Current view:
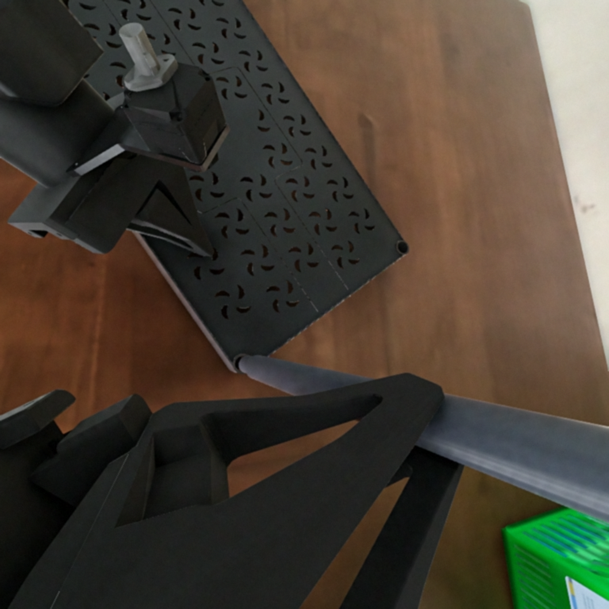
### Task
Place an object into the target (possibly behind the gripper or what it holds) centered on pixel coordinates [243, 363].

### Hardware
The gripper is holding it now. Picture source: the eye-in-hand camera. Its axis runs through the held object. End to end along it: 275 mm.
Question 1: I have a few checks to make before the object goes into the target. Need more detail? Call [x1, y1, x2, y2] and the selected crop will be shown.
[210, 330, 310, 430]
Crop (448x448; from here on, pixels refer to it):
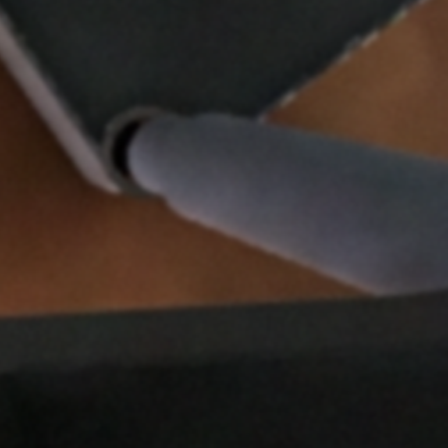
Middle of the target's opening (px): (147, 151)
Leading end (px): (166, 153)
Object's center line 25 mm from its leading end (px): (227, 172)
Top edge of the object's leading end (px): (168, 114)
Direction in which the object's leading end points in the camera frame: [-0.53, 0.07, 0.85]
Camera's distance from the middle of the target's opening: 24.4 cm
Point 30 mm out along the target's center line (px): (165, 154)
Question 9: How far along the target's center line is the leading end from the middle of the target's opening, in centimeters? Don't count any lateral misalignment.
Can't tell exactly when looking along the axis: probably 2.1 to 4.7 cm. A side view would settle it.
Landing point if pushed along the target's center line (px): (147, 150)
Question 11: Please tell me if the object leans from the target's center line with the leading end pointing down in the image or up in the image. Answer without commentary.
Up
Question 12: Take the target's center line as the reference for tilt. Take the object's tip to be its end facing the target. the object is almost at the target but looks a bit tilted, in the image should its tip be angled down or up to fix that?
its tip should be angled down.
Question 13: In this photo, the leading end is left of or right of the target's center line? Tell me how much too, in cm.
0.0 cm
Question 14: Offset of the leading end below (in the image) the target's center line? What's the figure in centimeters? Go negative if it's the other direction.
0.0
